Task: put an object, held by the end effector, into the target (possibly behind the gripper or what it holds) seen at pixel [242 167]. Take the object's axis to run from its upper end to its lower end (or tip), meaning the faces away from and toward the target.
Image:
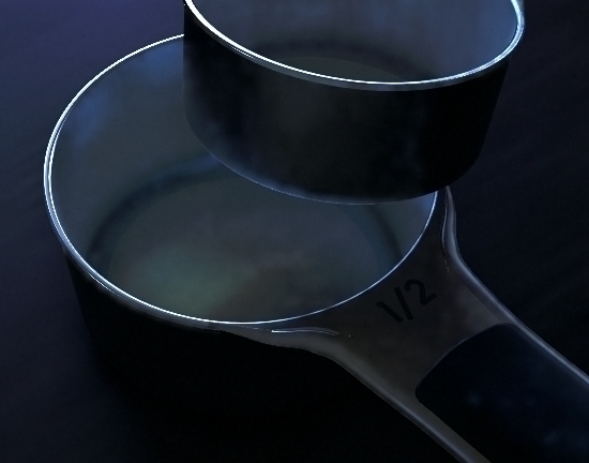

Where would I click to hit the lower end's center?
[331, 122]

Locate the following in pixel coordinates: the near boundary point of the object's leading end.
[337, 208]

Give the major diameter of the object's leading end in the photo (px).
301 px

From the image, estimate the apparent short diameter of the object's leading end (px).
158 px

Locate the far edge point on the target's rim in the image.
[248, 31]

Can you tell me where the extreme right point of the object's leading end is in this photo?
[480, 138]

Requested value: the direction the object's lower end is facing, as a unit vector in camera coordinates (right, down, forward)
[-0.09, 0.81, 0.58]

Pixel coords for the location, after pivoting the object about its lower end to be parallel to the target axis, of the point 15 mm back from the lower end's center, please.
[334, 62]

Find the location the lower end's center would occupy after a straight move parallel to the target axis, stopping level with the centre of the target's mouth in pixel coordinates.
[329, 159]

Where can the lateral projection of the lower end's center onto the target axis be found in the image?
[242, 129]

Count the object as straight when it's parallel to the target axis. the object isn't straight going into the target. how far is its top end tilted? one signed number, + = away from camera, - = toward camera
+15°

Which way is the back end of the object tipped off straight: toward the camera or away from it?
The back end is tipped away from the camera.

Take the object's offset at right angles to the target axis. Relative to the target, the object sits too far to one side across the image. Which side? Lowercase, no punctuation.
right

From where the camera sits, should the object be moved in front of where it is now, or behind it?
in front
